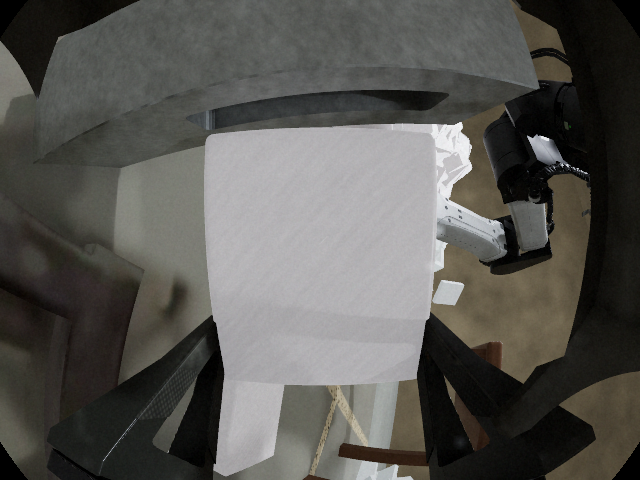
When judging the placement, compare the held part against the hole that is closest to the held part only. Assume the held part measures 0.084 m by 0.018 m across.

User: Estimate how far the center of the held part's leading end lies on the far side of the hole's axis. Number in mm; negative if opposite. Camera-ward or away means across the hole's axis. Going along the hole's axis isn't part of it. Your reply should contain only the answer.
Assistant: 10.2
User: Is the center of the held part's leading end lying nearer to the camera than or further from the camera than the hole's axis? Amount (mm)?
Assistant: Further, 10.2 mm
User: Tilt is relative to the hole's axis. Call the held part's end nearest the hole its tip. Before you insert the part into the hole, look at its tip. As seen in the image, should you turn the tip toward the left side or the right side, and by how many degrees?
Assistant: The left side, 5 degrees
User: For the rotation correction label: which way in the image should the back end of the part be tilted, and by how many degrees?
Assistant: Right, 5°
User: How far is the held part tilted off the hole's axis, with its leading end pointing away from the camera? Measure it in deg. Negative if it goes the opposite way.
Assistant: 4
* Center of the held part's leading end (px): [320, 132]
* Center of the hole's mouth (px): [318, 104]
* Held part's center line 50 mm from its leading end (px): [321, 267]
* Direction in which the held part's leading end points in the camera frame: [0.00, -0.99, -0.12]
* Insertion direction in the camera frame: [-0.10, -0.98, -0.18]
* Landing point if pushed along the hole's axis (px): [318, 113]
